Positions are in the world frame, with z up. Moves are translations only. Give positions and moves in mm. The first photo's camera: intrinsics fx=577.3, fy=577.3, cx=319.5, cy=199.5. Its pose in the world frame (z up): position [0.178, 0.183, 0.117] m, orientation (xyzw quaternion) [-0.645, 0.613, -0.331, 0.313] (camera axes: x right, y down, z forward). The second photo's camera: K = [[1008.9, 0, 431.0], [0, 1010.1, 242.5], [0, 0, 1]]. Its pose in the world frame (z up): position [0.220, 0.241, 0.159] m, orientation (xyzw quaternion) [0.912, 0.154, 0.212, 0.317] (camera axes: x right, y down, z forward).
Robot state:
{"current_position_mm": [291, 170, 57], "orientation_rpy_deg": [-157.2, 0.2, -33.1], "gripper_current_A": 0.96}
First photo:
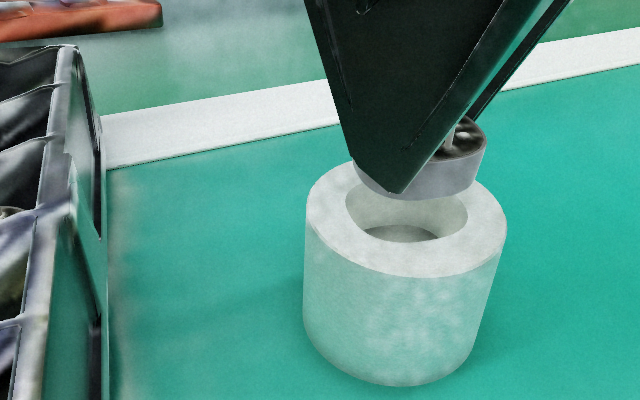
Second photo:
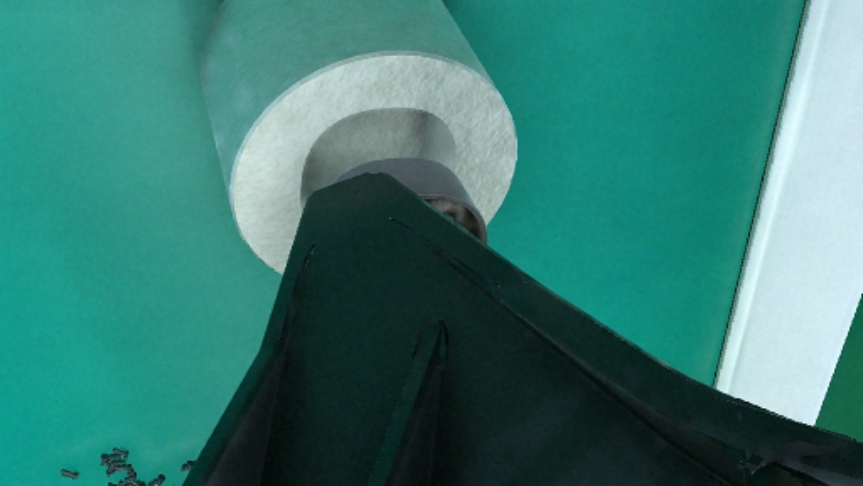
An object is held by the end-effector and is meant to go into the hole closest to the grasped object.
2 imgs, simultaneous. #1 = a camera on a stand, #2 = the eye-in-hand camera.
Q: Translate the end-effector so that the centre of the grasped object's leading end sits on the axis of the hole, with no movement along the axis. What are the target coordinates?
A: [293, 170, 57]

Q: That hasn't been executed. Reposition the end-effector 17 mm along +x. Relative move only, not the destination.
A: [17, 0, 0]
